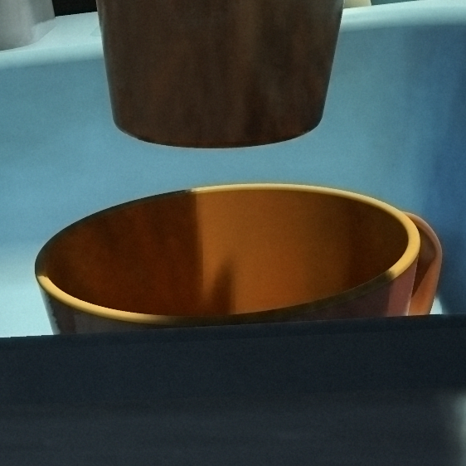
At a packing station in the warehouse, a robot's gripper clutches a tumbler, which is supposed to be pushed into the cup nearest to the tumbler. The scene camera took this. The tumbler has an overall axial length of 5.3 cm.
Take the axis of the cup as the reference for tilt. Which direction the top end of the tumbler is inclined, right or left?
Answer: It is inclined to the right.
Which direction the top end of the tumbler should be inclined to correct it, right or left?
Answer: It should be inclined to the left.
